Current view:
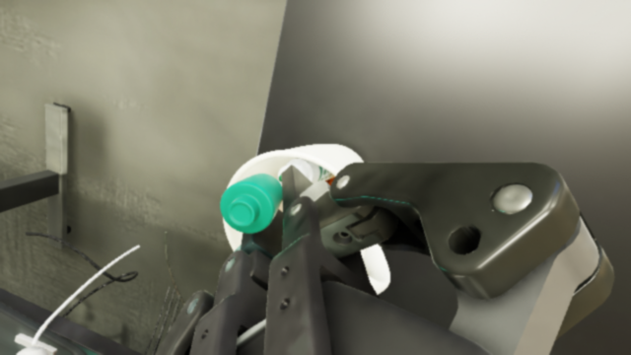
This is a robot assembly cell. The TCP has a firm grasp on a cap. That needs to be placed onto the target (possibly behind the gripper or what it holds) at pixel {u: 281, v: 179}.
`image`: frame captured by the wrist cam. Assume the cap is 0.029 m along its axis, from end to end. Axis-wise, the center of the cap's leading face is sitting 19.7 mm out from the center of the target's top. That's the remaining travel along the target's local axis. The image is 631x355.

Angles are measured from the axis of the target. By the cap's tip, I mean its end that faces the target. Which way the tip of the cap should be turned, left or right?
It should be turned to the right.

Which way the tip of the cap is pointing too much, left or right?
It points too much to the left.

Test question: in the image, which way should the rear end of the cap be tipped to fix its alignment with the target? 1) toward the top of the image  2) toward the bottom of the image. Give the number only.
2

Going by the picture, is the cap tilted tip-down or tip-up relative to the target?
tip-down

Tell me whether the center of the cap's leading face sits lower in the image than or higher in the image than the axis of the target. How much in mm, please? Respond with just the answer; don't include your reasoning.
lower, 0.4 mm

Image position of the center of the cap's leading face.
(264, 191)

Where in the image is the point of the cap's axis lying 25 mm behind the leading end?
(242, 209)

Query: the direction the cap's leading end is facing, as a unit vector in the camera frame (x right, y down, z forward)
[0.13, -0.19, 0.97]

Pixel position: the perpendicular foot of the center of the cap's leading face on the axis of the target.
(265, 190)

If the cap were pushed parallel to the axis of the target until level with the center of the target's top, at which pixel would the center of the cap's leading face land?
(281, 179)

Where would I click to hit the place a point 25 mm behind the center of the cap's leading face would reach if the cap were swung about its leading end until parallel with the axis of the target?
(234, 212)

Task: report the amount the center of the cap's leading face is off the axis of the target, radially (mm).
0.6 mm
